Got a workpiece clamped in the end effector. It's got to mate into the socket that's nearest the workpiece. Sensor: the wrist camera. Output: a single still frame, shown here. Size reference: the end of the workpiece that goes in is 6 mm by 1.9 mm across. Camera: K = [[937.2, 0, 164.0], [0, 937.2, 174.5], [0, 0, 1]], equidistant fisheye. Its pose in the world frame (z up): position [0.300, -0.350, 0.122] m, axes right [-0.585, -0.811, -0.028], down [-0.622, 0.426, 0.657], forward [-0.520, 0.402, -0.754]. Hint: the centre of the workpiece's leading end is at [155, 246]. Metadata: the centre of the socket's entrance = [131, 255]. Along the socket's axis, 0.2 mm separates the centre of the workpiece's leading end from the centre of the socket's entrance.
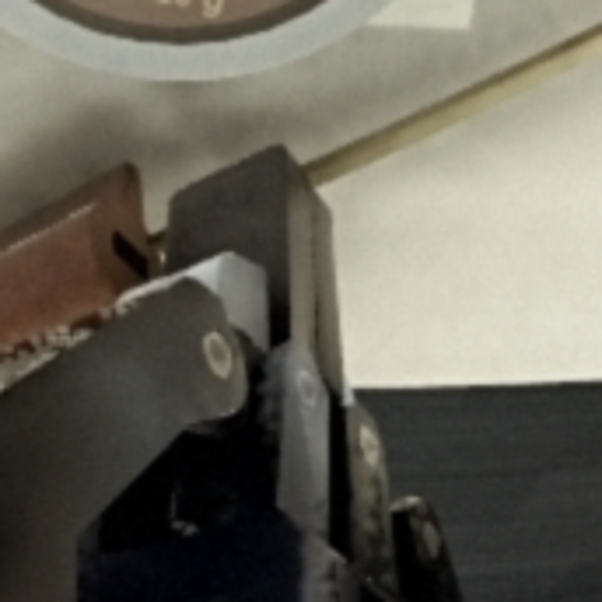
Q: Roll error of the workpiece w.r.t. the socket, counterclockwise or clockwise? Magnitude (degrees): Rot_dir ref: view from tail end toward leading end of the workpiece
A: Unclear from this view: probably between 12 deg counterclockwise and 57 deg counterclockwise. A closer look or another angle would help.

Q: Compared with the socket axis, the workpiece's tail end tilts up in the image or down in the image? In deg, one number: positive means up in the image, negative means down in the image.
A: -1

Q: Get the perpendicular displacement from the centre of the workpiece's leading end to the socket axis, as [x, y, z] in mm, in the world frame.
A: [5.7, 0.0, 6.7]

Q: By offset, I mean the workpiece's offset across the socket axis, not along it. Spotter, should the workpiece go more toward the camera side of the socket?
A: Yes

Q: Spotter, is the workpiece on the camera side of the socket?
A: No

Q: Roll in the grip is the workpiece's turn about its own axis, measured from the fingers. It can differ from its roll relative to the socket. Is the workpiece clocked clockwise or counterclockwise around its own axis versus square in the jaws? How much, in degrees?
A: Hard to tell from this view: somewhere between 15 deg clockwise and 29 deg counterclockwise. A closer look or another angle would help.

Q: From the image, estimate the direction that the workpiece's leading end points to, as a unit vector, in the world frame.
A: [0.01, 1.00, -0.02]

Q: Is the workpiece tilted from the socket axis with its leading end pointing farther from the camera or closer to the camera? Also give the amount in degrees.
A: Farther, 1 deg

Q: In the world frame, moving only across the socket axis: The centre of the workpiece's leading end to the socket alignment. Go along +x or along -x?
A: +x
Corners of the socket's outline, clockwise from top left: [114, 227], [148, 260], [147, 283], [112, 250]
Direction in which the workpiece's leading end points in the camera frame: [-0.81, 0.41, 0.41]
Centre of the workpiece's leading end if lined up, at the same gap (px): [132, 255]
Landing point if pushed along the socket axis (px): [154, 246]
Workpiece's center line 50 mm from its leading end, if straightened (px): [433, 108]
